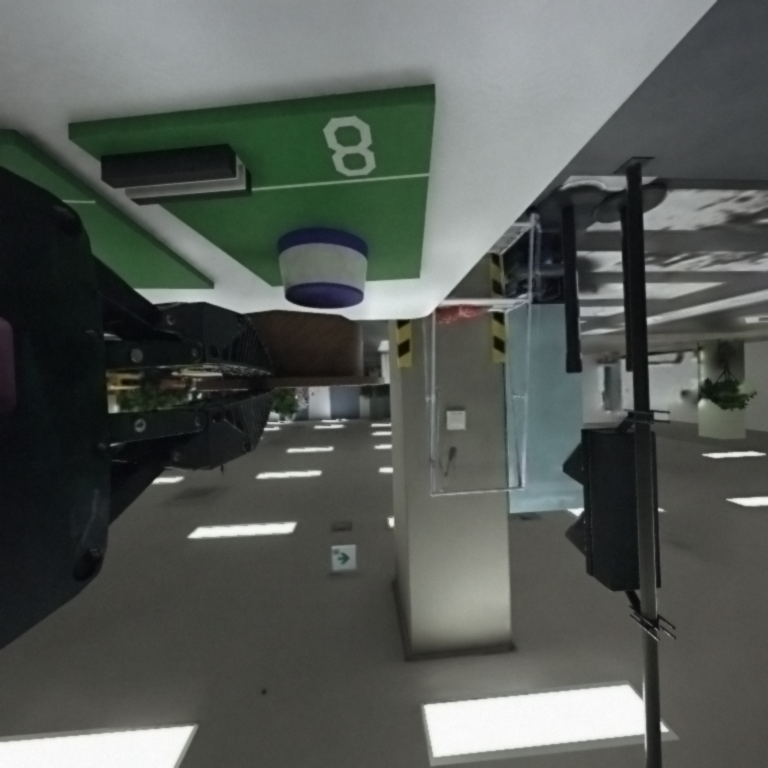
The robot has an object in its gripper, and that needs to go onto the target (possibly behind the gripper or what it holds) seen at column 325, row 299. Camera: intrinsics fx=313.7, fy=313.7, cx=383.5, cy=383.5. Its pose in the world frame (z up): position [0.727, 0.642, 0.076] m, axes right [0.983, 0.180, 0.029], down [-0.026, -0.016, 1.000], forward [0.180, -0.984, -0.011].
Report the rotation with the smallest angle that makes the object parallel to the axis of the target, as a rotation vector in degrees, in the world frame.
[0, -1, 0]
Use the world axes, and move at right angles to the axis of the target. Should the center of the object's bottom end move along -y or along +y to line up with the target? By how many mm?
Hard to tell from this view: somewhere between 15.0 mm +y and 27.0 mm +y. I'd look again from closer, or from another side.
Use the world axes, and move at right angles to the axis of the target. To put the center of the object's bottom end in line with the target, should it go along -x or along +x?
+x
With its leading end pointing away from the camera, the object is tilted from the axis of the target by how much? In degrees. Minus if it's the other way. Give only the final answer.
0
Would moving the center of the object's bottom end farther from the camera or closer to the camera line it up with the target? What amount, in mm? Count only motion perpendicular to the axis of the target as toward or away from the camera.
Unclear from this view: somewhere between 25.0 mm closer and 13.0 mm closer. I'd look again from closer, or from another side.
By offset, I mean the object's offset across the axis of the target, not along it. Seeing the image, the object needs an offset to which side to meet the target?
The right
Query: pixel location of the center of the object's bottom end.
[292, 326]
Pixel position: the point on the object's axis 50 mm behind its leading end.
[295, 387]
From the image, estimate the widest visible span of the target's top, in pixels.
78 px
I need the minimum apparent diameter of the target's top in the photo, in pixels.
22 px
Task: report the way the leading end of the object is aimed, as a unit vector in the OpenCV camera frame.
[-0.04, -1.00, 0.00]
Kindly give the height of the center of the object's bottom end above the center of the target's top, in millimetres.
17.3 mm
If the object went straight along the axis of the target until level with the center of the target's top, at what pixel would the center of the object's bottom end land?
[292, 305]
